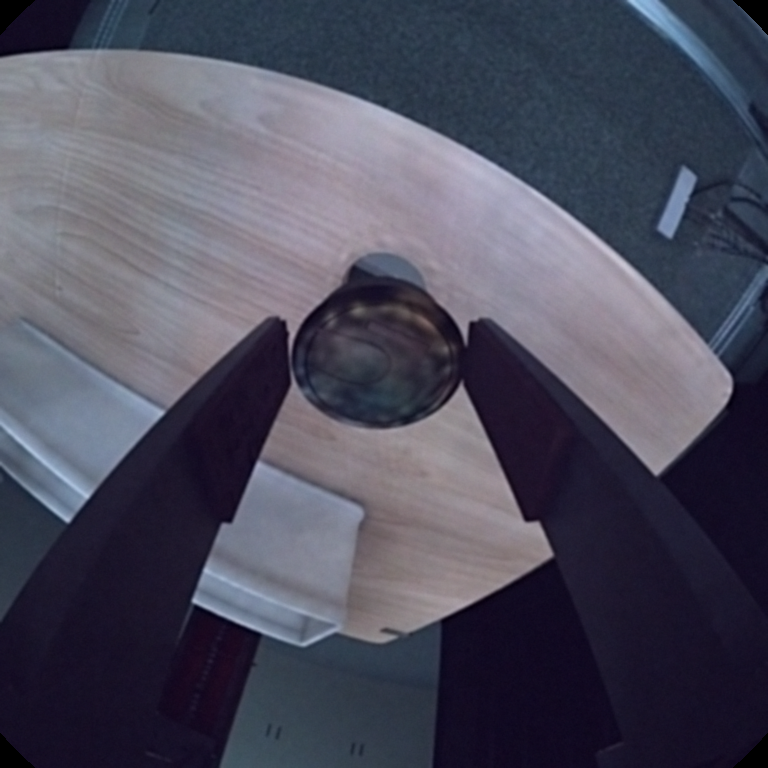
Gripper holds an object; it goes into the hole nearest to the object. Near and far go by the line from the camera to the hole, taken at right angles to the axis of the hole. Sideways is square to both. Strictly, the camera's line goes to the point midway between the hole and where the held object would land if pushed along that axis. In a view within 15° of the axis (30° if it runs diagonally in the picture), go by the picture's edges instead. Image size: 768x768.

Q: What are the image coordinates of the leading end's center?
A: [379, 339]
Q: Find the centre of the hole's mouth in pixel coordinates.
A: [382, 295]
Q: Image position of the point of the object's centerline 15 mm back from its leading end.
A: [380, 369]
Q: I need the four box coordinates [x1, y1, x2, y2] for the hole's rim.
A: [340, 252, 426, 334]
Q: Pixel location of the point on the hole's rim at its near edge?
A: [398, 255]
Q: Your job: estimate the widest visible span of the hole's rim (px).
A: 87 px
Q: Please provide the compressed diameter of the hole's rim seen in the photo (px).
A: 81 px
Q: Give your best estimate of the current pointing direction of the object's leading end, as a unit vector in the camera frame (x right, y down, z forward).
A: [-0.02, -0.63, 0.77]
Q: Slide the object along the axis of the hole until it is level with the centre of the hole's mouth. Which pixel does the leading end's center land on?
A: [402, 275]
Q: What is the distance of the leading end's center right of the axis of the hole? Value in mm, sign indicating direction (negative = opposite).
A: +5
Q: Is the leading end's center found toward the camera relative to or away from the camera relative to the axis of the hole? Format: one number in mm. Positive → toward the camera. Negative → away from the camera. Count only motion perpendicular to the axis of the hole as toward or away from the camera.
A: +14
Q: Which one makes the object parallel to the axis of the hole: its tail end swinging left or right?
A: Left
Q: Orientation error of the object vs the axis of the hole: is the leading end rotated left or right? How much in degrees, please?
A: Left, 11 degrees
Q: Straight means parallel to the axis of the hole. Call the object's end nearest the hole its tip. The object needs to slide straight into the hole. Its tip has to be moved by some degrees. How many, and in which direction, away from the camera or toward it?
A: 3 degrees, away from the camera.
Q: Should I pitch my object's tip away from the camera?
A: Yes.
